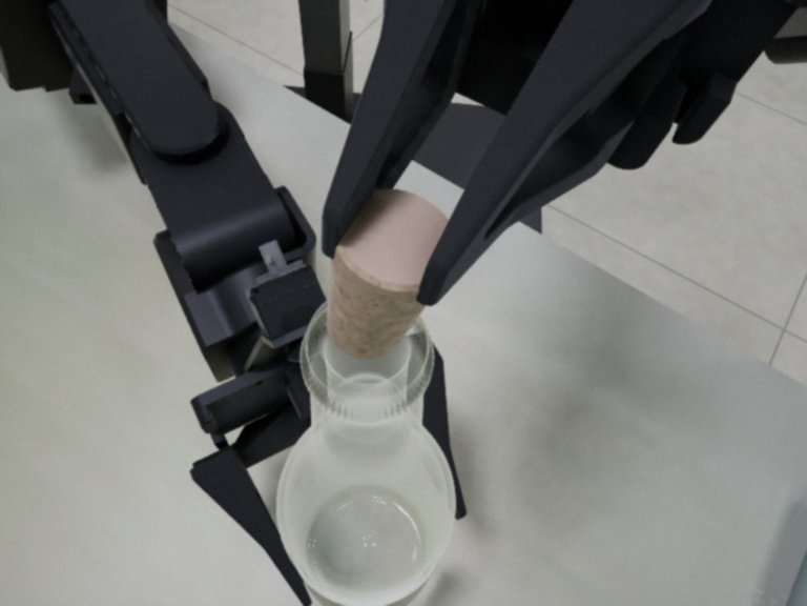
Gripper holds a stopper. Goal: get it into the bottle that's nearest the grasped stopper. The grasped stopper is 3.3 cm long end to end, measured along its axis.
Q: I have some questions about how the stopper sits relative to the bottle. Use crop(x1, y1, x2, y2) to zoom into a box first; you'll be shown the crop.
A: crop(300, 150, 550, 400)
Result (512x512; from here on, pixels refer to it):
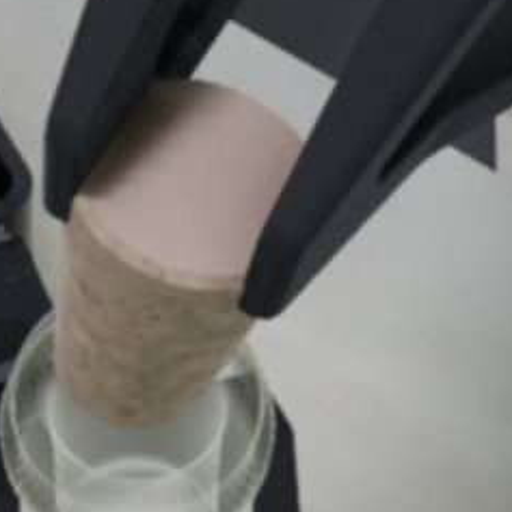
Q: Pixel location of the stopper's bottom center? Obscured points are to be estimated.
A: (130, 362)
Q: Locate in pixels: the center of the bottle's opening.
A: (137, 384)
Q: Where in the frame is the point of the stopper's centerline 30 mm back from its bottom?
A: (192, 196)
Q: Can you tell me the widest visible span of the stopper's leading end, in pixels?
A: 159 px
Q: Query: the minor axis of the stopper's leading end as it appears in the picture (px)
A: 135 px
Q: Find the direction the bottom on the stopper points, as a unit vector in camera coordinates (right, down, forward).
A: [-0.23, 0.52, 0.82]
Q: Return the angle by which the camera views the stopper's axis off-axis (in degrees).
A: 31.2°
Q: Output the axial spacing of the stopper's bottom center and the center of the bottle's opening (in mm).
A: 5.5 mm
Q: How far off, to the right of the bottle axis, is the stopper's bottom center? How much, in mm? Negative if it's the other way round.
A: -0.7
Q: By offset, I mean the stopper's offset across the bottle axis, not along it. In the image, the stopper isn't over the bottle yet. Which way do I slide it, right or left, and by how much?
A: Right, 0.7 mm
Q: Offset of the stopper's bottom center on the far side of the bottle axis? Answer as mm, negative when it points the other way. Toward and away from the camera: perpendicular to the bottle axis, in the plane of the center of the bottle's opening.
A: -0.1
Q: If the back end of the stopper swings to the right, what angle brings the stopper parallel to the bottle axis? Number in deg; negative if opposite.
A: -10.5
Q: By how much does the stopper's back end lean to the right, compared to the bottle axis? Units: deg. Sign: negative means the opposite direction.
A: 10.5
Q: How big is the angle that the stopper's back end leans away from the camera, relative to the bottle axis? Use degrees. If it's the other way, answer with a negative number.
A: 2.5
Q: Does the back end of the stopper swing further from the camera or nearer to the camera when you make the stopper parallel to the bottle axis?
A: nearer
